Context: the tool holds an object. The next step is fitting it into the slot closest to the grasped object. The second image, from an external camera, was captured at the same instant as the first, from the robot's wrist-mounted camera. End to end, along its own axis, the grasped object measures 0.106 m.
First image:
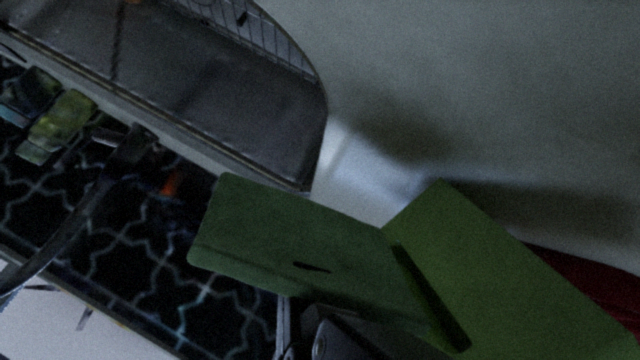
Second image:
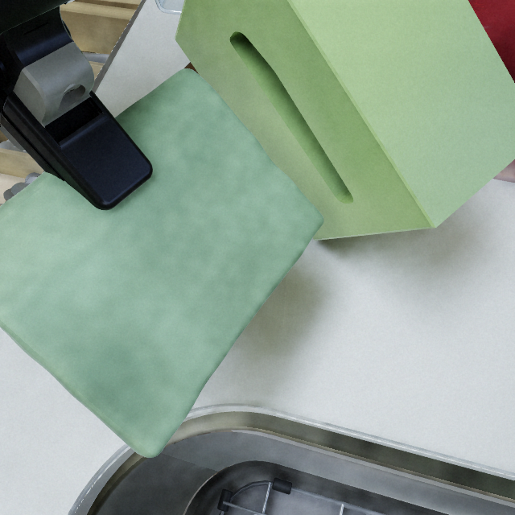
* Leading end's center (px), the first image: (398, 275)
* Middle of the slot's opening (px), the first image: (415, 289)
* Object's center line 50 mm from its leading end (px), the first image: (315, 247)
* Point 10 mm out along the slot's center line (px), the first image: (406, 282)
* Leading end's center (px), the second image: (256, 145)
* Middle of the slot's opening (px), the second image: (294, 119)
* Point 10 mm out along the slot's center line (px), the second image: (274, 133)
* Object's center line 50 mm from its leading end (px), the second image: (174, 232)
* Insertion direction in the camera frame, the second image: [0.76, -0.60, 0.23]
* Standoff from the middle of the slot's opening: 19 mm
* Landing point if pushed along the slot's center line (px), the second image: (293, 119)
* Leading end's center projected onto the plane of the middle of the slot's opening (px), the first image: (416, 289)
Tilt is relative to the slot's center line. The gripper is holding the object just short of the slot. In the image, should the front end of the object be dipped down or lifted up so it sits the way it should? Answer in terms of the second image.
down
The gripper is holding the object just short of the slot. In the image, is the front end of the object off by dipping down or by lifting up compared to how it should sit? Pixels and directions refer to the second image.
up
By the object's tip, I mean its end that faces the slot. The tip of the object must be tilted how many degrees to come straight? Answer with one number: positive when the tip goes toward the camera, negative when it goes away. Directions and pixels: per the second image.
+20°
